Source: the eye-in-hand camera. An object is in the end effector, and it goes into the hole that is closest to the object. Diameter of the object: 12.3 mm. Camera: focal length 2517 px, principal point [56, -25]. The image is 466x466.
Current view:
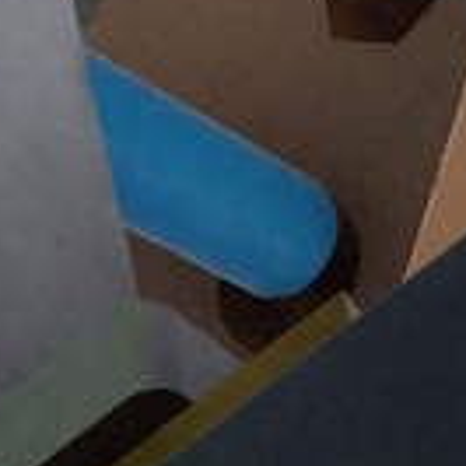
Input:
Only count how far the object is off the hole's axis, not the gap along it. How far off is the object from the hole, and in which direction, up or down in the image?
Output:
2.8 mm up
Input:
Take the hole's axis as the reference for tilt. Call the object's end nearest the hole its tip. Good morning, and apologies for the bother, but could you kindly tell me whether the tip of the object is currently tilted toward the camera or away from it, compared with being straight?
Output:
Away
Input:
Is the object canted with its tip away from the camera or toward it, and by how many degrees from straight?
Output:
Tip away from the camera, 1.9°
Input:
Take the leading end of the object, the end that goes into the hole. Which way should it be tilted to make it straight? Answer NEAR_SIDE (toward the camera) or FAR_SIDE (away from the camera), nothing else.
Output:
NEAR_SIDE
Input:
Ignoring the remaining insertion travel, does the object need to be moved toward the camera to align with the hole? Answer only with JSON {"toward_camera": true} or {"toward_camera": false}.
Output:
{"toward_camera": true}
